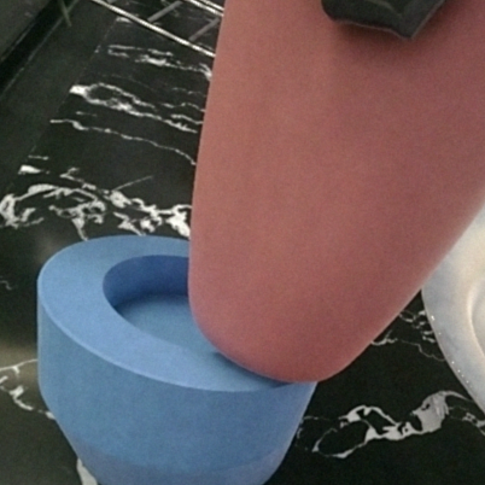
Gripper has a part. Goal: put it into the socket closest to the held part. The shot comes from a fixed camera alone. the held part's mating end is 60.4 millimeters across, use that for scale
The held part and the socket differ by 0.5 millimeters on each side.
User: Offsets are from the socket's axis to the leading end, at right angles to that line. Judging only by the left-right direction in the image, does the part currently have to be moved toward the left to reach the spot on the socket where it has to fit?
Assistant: Yes
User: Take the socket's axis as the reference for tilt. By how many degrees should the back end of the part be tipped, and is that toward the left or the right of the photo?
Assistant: 5°, toward the left.
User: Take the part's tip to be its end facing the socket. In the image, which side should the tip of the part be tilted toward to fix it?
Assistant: Right
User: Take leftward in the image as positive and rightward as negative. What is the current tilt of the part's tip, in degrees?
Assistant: 5°
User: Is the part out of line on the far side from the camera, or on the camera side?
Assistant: On the camera side, 13.1 mm.
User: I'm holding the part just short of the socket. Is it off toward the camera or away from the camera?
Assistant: It's off toward the camera.
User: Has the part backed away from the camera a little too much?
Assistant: No
